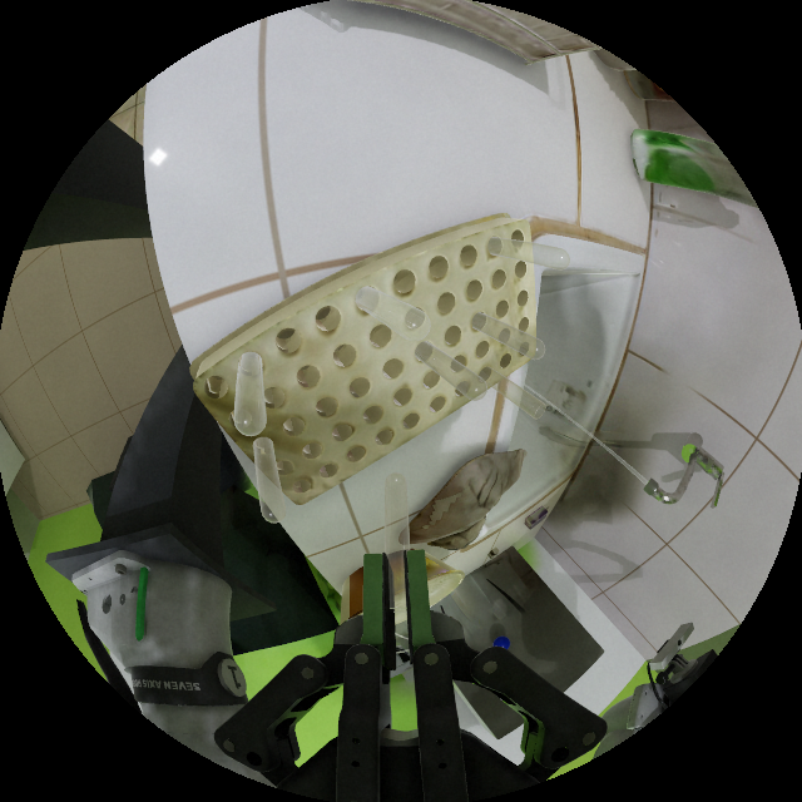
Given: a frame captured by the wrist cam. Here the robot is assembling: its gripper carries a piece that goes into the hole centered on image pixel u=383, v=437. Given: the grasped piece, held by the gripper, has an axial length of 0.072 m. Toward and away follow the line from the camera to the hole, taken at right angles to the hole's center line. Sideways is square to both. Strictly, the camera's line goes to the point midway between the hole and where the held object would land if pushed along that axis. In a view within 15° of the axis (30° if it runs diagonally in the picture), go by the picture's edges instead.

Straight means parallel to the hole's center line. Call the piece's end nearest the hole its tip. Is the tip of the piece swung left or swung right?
It's swung right.
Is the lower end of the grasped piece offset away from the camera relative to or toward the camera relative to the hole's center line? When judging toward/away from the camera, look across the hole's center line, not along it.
Toward
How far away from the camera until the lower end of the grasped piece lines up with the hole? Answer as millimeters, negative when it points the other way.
7.9
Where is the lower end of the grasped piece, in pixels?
[395, 474]
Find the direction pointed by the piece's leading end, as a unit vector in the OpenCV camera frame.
[-0.03, -0.60, 0.80]
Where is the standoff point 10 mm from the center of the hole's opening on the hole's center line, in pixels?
[390, 447]
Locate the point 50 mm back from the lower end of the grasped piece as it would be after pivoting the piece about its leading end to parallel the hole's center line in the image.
[446, 548]
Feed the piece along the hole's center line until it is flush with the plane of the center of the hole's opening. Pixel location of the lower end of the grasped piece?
[370, 435]
